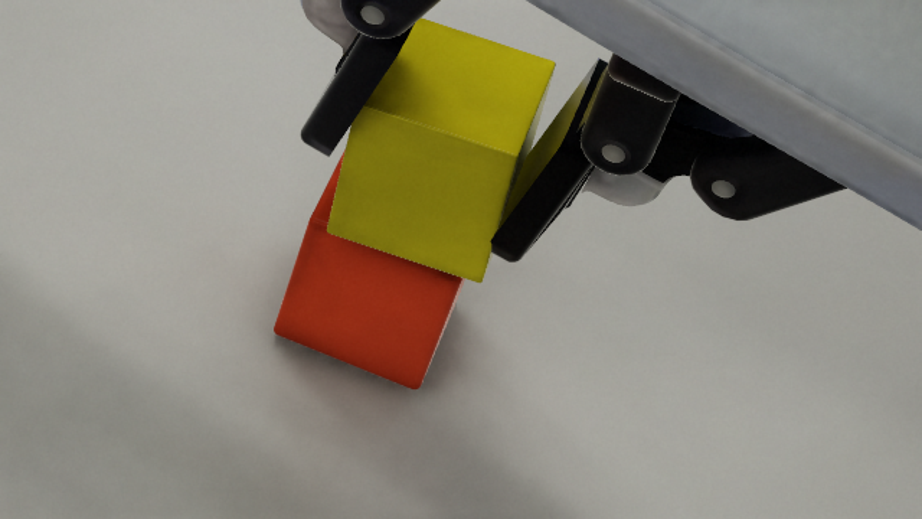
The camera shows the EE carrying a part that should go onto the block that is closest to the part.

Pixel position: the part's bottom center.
[424, 209]
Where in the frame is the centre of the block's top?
[407, 201]
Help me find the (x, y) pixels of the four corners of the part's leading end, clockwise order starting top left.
[371, 138], [520, 187], [481, 285], [325, 233]
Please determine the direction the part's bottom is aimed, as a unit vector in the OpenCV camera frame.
[-0.21, 0.74, 0.64]
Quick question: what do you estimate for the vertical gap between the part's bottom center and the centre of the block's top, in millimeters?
4 mm
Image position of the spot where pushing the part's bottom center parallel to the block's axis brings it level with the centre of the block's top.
[419, 224]
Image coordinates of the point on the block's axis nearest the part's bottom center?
[412, 186]
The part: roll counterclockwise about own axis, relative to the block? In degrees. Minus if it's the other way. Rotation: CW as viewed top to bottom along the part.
0
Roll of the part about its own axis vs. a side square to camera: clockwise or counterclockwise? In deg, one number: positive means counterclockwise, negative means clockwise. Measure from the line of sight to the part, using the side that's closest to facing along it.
-6
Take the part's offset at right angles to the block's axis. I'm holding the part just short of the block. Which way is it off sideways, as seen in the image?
Right.
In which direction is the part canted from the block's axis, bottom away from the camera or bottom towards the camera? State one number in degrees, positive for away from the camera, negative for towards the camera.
-1
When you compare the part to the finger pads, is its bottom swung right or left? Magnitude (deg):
right, 14 degrees
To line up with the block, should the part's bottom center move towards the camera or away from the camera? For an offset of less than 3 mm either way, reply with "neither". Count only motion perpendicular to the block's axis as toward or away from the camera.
away
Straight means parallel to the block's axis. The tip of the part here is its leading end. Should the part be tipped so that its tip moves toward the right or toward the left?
Its tip should move toward the left.
